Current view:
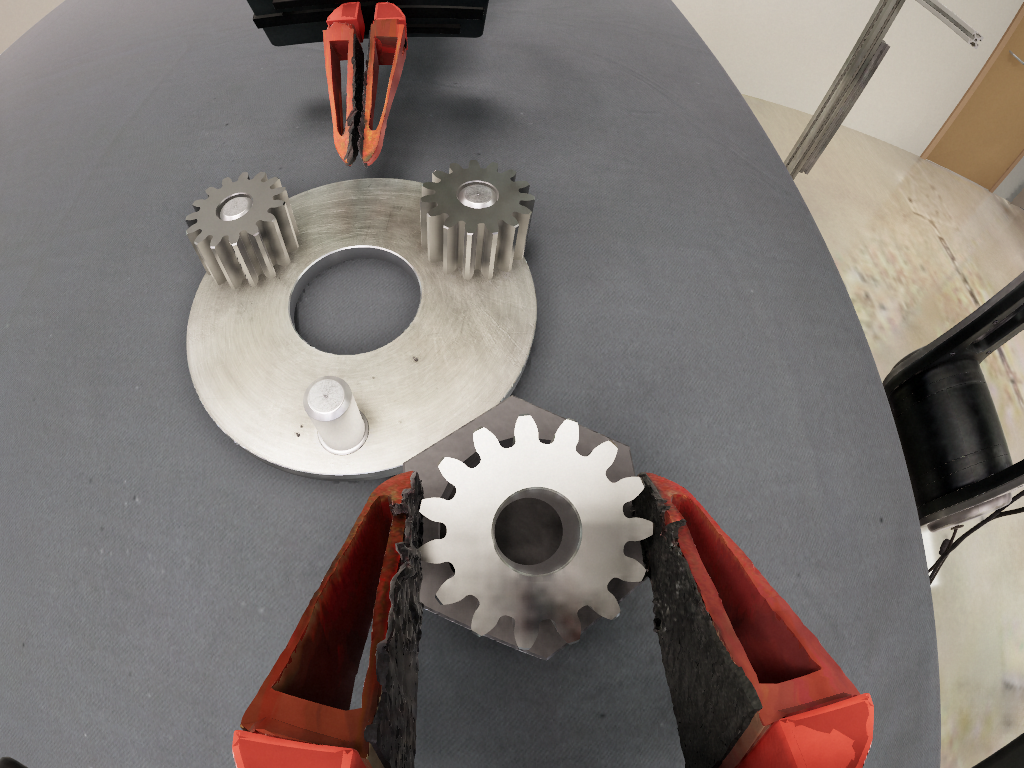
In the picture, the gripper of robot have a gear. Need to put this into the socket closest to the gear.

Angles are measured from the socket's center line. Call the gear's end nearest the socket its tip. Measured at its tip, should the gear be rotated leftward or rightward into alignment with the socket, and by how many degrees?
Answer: Leftward, 5°
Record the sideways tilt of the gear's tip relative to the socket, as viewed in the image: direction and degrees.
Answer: Right, 5°
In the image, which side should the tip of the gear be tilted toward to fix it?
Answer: Left
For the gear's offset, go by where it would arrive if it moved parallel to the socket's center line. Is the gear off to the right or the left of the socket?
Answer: It's off to the left.
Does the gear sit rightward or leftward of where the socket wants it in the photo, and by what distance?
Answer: Leftward, 1.5 mm
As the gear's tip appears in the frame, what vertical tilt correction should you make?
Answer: Tip tilted down
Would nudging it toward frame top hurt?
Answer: No
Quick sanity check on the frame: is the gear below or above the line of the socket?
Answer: Below
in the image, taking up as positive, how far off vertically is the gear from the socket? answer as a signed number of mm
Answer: -4.5 mm
